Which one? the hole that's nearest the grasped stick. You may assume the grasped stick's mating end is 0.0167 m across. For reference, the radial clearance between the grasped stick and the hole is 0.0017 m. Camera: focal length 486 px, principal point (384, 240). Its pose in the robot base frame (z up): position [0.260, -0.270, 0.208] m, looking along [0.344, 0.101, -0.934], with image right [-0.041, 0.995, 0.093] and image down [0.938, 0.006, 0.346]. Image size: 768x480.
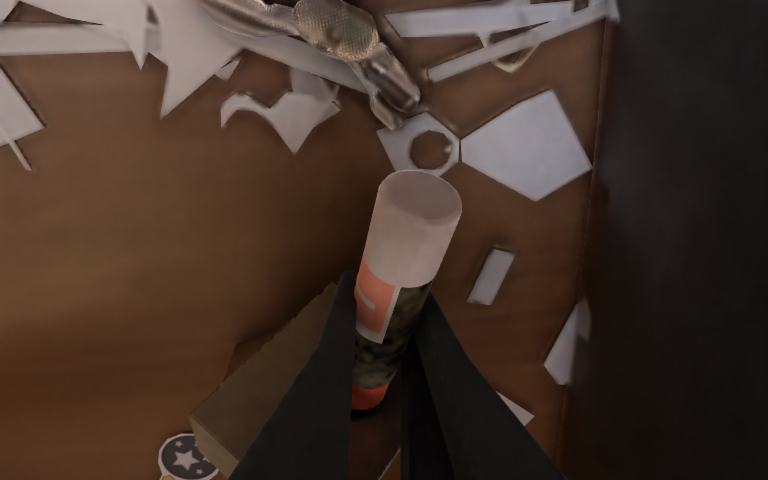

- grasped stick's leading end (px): (360, 386)
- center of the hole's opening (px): (353, 388)
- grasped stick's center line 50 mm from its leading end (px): (391, 289)
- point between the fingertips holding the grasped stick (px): (380, 287)
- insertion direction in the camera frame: [-0.19, 0.65, 0.73]
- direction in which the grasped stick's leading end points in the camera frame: [-0.19, 0.70, 0.69]
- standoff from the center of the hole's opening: 3 mm
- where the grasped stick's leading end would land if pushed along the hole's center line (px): (358, 390)
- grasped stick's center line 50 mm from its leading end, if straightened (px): (389, 300)

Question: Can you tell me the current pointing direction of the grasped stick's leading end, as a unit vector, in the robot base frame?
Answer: [0.90, -0.12, -0.41]

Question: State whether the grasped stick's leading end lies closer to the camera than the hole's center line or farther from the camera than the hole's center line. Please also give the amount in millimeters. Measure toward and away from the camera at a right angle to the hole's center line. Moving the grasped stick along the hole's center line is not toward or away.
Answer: 0 mm

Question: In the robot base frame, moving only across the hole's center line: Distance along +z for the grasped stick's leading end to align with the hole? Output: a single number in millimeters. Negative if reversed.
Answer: -1

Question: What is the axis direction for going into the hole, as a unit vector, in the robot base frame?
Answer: [0.87, -0.11, -0.48]

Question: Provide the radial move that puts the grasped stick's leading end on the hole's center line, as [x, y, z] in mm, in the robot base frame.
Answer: [-0.5, -1.6, -0.6]

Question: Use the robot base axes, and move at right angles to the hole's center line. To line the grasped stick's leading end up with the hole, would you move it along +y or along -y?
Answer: -y

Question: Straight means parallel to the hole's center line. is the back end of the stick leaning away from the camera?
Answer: yes

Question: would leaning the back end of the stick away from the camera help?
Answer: no
